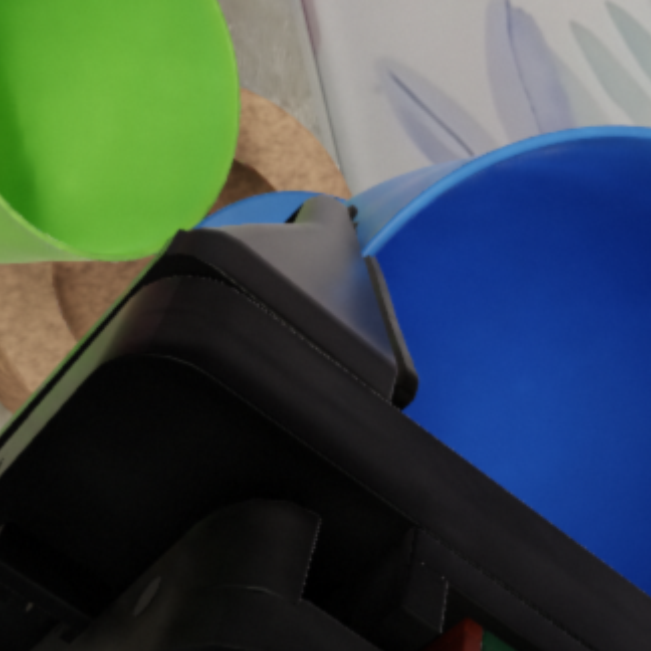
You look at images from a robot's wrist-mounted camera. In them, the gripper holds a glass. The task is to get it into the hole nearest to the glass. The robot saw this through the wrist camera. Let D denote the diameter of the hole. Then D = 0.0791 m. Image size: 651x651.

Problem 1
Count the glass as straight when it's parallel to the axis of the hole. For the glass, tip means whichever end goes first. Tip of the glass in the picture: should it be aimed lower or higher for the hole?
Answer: higher
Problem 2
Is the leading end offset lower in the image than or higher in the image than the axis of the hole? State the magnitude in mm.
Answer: Lower, 11.0 mm
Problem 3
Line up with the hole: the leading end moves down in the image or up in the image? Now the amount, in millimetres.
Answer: Up, 11.0 mm
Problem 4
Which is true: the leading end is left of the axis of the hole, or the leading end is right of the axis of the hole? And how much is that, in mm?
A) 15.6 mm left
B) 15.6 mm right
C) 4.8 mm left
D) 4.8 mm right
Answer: B
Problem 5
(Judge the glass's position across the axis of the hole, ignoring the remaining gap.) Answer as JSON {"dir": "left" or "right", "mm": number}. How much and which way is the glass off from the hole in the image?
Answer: {"dir": "right", "mm": 15.6}
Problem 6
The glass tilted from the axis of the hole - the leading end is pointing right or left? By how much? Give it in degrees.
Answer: Left, 3°
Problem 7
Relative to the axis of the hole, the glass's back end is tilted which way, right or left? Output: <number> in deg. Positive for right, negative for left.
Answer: 3
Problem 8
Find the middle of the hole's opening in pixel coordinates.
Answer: [180, 268]
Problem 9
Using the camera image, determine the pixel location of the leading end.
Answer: [294, 351]
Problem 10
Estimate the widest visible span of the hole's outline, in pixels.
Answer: 251 px
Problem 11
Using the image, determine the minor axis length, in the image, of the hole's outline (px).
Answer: 248 px
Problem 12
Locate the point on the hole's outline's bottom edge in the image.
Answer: [182, 391]
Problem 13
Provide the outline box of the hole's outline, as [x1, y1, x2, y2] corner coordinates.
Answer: [51, 142, 303, 391]
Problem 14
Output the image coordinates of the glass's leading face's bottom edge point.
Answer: [297, 507]
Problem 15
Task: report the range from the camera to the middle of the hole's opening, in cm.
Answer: 42.9 cm
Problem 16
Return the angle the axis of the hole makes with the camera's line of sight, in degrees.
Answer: 7°
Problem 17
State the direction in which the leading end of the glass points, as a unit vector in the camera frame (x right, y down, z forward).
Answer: [-0.30, -0.08, 0.95]
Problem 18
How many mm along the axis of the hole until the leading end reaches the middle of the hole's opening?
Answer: Unclear from nearly end-on: roughly 83 to 127 mm. A side view would settle it.
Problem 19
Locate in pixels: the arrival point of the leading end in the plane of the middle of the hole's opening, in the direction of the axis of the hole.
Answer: [229, 302]
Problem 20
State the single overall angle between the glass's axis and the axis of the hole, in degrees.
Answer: 4°
